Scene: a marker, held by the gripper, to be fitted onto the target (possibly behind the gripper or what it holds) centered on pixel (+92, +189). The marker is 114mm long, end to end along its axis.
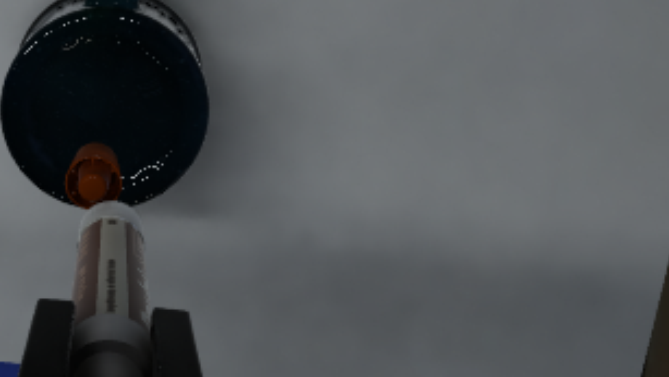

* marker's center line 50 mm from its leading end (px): (110, 296)
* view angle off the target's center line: 18°
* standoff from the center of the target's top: 23.3 mm
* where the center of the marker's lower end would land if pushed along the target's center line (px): (112, 204)
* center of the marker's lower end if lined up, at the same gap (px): (90, 214)
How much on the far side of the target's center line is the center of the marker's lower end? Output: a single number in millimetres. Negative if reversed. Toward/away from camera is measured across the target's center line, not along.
+4.6
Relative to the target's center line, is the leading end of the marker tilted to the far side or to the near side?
far side
